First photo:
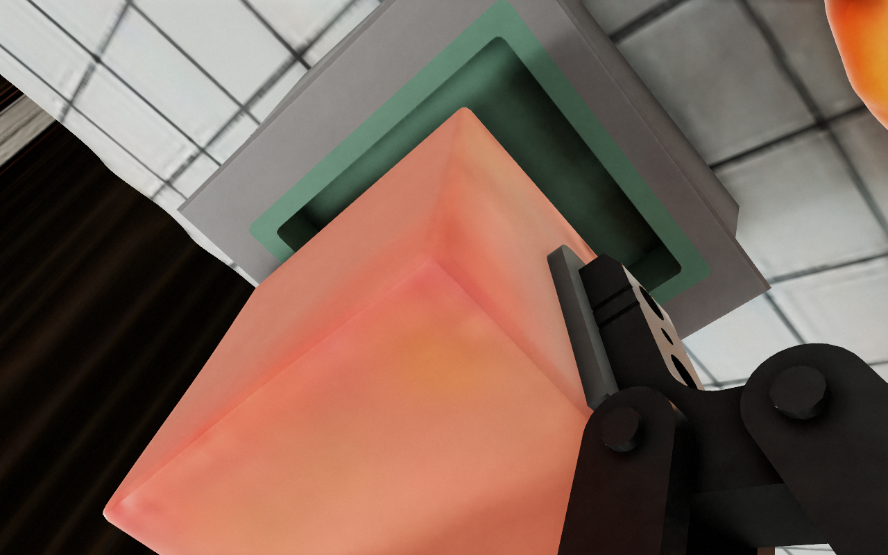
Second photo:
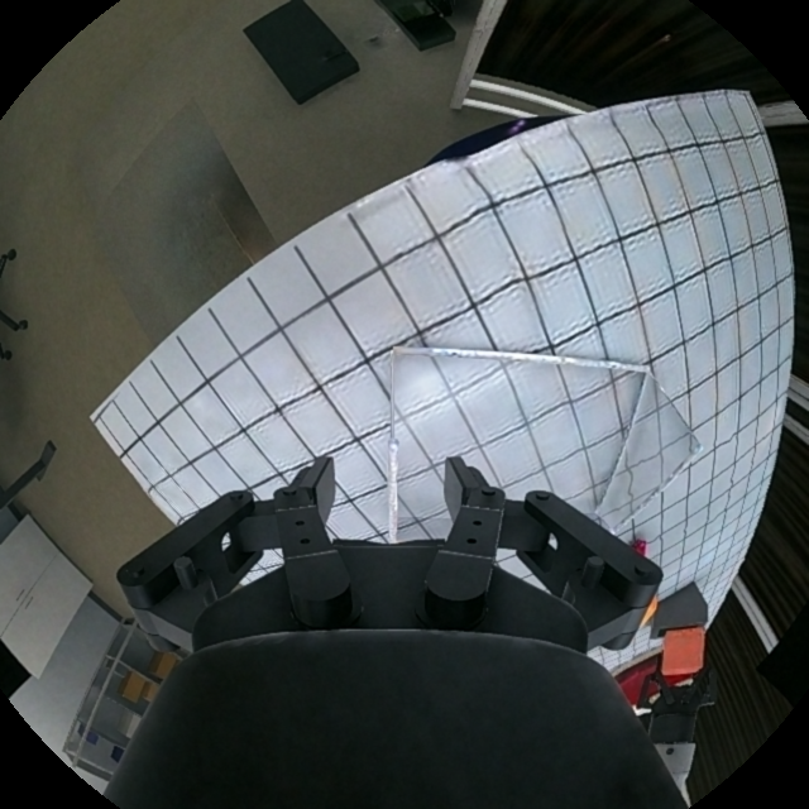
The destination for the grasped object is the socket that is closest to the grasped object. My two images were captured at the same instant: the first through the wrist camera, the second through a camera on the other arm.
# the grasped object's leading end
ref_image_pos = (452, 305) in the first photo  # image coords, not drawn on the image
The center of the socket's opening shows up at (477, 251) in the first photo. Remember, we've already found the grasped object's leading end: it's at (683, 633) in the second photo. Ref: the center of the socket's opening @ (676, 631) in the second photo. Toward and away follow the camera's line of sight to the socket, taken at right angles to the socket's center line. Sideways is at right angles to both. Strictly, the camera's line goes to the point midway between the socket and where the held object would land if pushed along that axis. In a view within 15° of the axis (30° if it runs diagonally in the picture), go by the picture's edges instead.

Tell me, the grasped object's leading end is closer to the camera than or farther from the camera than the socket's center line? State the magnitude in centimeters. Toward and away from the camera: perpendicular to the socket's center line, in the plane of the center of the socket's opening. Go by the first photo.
1.2 cm farther
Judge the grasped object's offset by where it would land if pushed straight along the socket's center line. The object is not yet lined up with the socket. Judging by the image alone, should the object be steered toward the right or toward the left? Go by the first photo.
Toward the right
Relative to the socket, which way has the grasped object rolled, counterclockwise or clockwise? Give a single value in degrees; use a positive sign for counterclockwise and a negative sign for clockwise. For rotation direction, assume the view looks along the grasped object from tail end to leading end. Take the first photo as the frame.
0.9
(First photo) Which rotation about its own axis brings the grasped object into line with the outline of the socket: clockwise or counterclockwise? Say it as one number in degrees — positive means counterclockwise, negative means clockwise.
-0.9
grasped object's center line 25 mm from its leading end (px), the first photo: (444, 368)
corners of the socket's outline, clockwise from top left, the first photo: (273, 232), (499, 32), (685, 270), (461, 409)
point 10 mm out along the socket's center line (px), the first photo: (475, 271)
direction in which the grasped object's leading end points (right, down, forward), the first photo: [0.08, -0.49, 0.87]
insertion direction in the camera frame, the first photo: [0.08, -0.49, 0.87]
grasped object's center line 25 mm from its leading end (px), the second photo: (682, 647)
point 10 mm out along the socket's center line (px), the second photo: (676, 637)
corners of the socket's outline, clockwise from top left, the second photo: (659, 628), (698, 625), (692, 634), (657, 637)
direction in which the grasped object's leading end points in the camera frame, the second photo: [0.36, -0.65, 0.67]
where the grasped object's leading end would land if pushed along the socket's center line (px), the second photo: (683, 630)
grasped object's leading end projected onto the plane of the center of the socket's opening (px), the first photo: (453, 293)
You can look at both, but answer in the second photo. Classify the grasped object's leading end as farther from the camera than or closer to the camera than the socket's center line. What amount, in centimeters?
0.4 cm closer
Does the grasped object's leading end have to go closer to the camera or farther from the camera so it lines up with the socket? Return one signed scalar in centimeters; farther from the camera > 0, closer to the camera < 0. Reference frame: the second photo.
0.4
